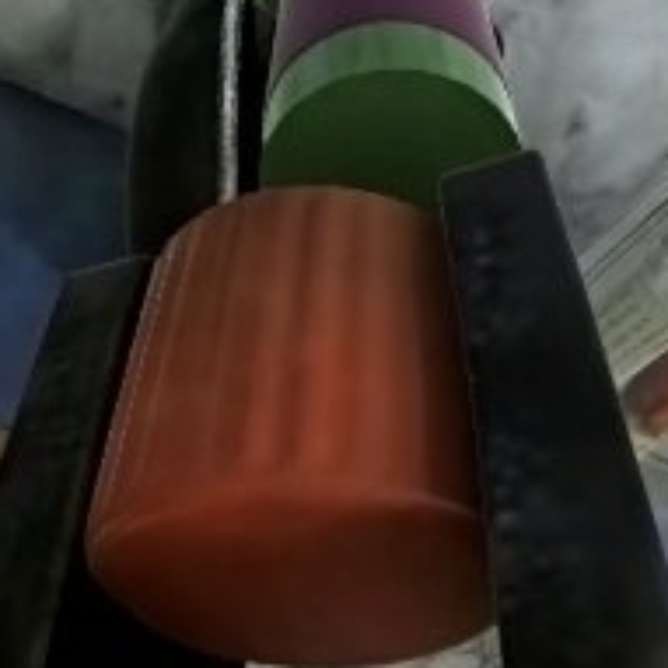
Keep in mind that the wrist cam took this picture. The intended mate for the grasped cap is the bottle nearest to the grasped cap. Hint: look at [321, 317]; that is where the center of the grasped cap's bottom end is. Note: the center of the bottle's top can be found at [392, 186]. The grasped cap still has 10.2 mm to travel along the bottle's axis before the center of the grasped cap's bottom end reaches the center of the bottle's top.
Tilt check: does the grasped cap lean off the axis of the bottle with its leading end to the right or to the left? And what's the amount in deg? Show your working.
Leading end at [321, 317]
20 mm back along its center line: [307, 575]
If it were straight, that would be at [313, 571]
The difference has a component of 5.9 px to the left
At about 18.96 px/mm, that's 5.9 / 18.96 = 0.3 mm
Its back end leans asin(0.3 / 20) = 1° that way, so its leading end points to the right
Answer: 1 degree right
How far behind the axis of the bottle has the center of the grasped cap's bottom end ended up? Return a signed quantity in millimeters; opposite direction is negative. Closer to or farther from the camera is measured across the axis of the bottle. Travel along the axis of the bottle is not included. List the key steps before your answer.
Leading end at [321, 317], bottle at [392, 186]
Gap along the axis ≈ 10.2 mm
Pushed straight on, it lands at [324, 225]
Its miss has a component of 38.3 px away from the viewer
Scale that way ≈ 10.1 px/mm
Offset = 38.3 / 10.1 = 3.8 mm
Answer: 3.8
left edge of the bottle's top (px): [256, 187]
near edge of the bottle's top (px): [394, 68]
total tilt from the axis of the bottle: 2 degrees
